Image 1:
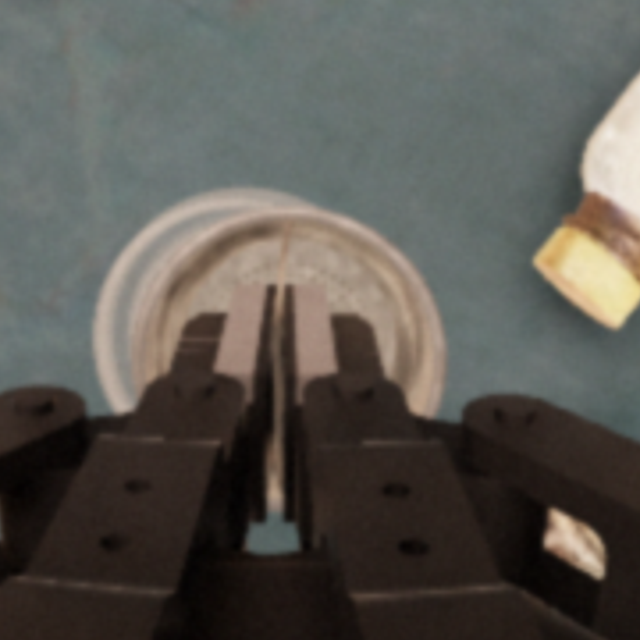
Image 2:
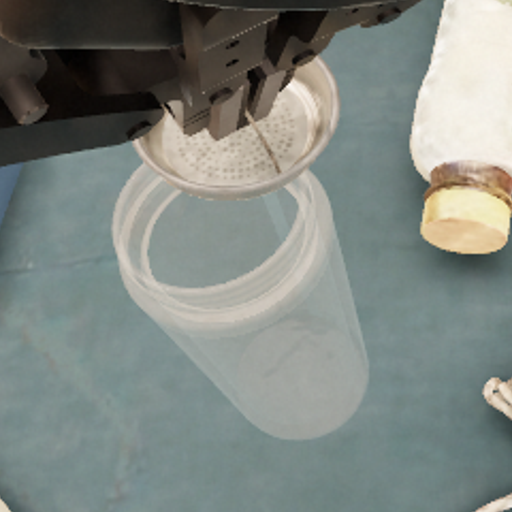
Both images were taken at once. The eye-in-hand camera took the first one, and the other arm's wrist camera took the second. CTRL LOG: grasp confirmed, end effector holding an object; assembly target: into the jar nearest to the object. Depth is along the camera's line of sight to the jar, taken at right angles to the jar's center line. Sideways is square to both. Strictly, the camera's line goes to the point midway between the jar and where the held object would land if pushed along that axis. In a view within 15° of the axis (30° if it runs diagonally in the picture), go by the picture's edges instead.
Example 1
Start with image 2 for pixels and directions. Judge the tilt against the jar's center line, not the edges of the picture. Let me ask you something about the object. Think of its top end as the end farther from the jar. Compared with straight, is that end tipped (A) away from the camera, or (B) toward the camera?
B
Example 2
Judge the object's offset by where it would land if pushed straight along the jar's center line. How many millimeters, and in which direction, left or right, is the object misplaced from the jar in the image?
15.7 mm, right
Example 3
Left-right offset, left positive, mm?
-15.7 mm
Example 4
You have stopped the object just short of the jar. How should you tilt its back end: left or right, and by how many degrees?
Left, 8°
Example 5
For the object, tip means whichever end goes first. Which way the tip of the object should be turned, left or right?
It should be turned to the right.
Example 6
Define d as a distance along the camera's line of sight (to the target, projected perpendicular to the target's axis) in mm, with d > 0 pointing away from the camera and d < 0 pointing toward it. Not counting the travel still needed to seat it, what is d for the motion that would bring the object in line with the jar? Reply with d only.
-2.6
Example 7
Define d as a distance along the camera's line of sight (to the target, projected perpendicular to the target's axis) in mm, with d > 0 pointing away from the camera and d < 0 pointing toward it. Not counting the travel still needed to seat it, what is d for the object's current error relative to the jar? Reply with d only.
2.6
